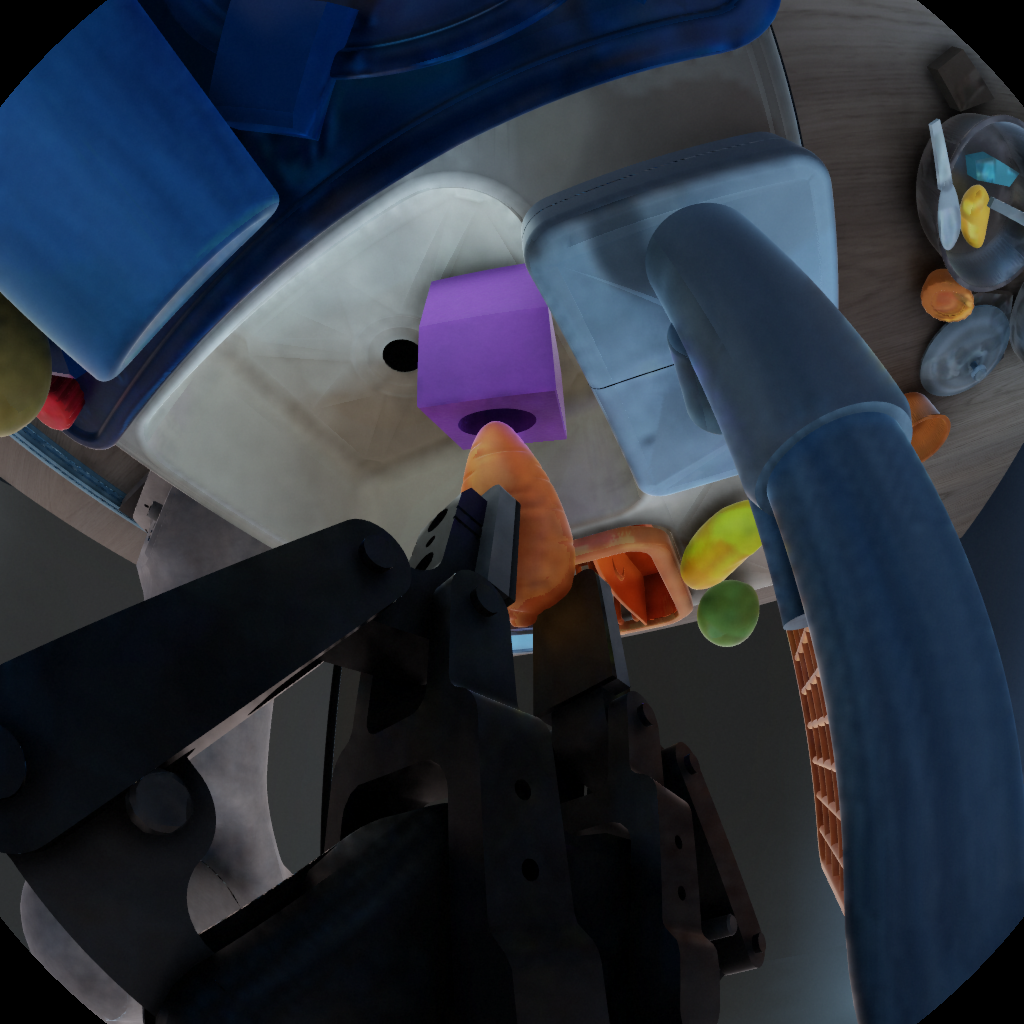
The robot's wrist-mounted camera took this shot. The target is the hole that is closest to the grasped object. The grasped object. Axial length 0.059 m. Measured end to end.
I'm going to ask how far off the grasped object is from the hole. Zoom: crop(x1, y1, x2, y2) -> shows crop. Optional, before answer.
crop(270, 280, 740, 750)
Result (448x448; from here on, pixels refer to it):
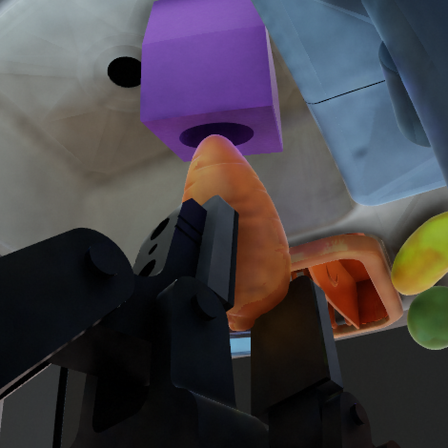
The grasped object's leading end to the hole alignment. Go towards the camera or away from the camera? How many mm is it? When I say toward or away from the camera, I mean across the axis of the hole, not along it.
17.6 mm away
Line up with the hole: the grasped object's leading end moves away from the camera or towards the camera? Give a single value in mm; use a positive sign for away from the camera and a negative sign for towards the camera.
+17.6
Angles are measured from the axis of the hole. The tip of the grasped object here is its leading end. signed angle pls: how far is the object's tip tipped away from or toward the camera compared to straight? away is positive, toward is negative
+7°
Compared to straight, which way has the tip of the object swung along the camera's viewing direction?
Away from the camera
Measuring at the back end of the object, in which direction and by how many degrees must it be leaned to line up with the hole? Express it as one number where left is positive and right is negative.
+6°
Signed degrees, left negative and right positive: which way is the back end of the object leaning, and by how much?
+6°
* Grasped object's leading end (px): [214, 137]
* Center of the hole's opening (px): [216, 136]
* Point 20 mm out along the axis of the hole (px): [219, 191]
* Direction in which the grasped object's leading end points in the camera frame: [-0.15, -0.95, 0.27]
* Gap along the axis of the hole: 6.4 mm
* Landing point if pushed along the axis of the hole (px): [214, 118]
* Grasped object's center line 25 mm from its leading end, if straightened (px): [218, 216]
